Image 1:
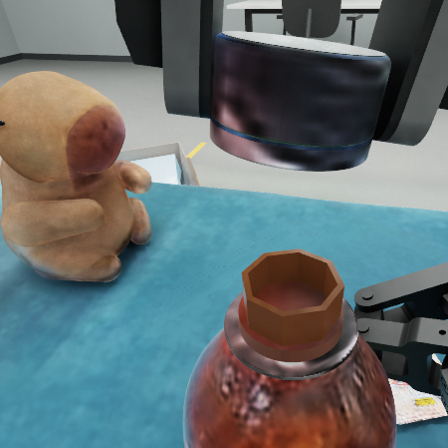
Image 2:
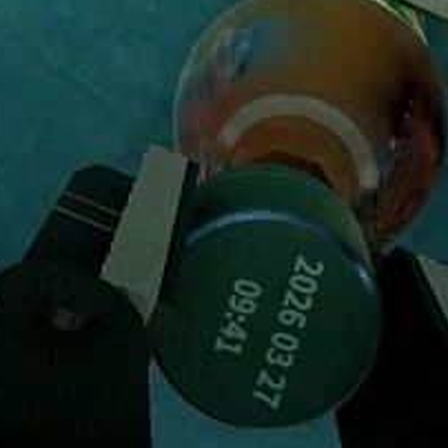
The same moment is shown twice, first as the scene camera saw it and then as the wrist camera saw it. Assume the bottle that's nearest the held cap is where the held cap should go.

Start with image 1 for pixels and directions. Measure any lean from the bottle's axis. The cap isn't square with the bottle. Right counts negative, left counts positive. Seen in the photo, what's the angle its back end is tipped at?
-7°
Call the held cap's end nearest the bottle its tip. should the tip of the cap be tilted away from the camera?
yes
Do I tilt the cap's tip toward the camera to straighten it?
No.
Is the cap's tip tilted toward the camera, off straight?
Yes.
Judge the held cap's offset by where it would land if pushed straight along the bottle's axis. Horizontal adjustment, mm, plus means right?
1 mm
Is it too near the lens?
No
